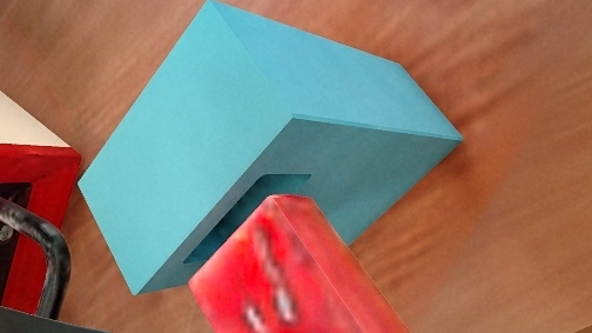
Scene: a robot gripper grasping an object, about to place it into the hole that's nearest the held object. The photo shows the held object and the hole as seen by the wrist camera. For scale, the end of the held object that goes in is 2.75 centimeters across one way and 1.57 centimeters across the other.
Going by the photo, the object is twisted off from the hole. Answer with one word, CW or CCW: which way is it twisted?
CW
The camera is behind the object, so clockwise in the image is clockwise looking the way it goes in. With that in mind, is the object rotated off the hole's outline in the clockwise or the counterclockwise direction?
It's rotated off in the clockwise direction.
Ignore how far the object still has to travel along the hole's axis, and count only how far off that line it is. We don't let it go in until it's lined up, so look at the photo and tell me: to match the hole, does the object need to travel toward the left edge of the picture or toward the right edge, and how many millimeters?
Toward the right edge, 1.8 mm
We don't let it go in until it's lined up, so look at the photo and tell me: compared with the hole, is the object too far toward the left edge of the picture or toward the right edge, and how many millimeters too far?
Toward the left edge, 1.8 mm
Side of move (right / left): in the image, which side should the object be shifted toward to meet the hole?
Right
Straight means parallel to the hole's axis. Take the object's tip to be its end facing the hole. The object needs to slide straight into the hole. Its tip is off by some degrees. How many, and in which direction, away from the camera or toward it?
2 degrees, away from the camera.
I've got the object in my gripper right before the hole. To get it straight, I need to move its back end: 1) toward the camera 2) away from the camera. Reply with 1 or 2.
2
